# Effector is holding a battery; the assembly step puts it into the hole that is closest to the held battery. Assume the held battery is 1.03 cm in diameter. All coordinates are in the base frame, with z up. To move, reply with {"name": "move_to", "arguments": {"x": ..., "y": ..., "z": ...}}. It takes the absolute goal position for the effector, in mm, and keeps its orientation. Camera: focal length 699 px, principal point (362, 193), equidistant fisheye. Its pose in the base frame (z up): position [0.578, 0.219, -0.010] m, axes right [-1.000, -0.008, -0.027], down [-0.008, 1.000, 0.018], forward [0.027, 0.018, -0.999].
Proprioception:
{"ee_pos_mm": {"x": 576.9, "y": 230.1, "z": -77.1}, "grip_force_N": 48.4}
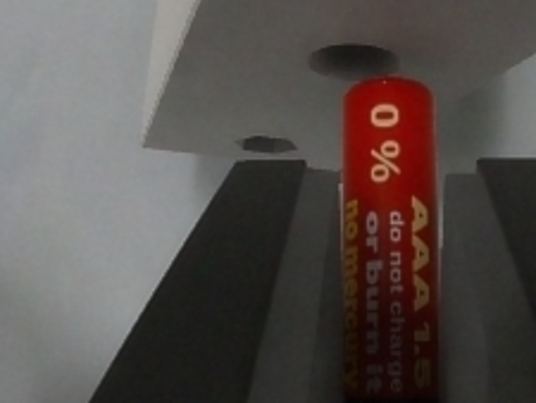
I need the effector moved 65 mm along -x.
{"name": "move_to", "arguments": {"x": 511.9, "y": 230.1, "z": -77.1}}
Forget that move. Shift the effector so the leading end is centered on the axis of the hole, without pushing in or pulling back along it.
{"name": "move_to", "arguments": {"x": 580.9, "y": 230.1, "z": -77.1}}
